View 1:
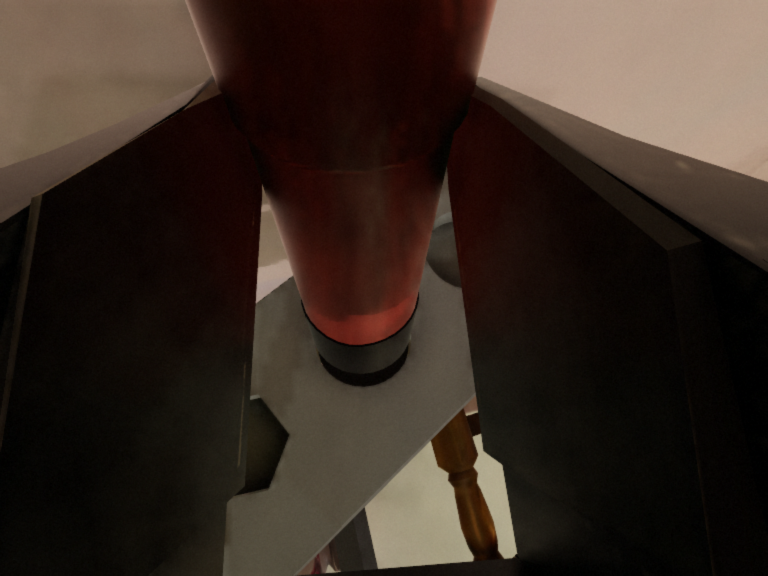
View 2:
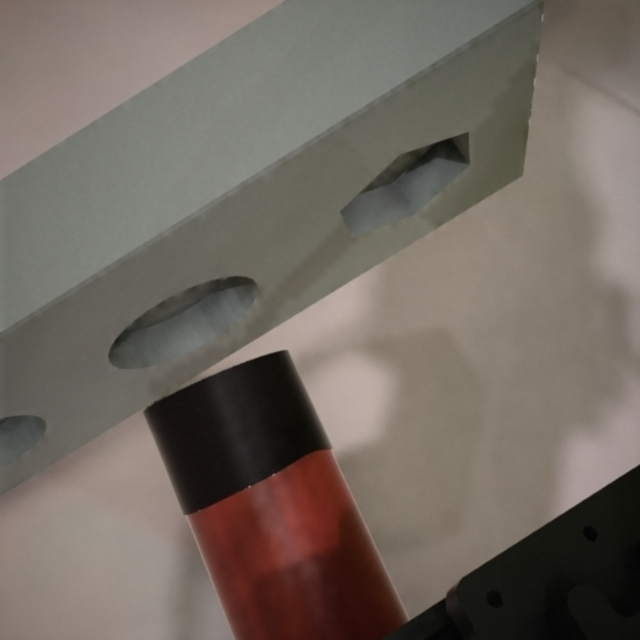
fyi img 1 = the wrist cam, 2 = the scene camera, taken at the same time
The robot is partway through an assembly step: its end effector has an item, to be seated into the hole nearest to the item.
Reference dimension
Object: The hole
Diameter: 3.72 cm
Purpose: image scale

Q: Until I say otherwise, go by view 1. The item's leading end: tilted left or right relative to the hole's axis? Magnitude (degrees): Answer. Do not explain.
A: 0.9 degrees right
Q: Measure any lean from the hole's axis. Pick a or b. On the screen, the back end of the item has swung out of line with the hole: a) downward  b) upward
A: b
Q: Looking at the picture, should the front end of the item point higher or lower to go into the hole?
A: higher
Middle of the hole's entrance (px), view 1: (363,337)
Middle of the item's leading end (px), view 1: (362,326)
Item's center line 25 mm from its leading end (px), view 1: (360,289)
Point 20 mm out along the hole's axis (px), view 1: (362,324)
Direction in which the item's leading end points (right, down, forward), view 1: [-0.02, 0.54, 0.84]
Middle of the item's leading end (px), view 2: (216,380)
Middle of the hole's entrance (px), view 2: (185,324)
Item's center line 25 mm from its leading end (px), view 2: (260,485)
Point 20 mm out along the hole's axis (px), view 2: (226,399)
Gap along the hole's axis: 15 mm
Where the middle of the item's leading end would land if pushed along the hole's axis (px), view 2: (186,324)
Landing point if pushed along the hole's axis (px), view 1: (362,336)
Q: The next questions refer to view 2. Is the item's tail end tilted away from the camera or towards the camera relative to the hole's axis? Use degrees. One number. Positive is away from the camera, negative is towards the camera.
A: 10.9
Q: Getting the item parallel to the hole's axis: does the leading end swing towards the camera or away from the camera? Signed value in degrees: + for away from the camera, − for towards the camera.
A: 10.9
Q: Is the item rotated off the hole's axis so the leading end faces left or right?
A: Right
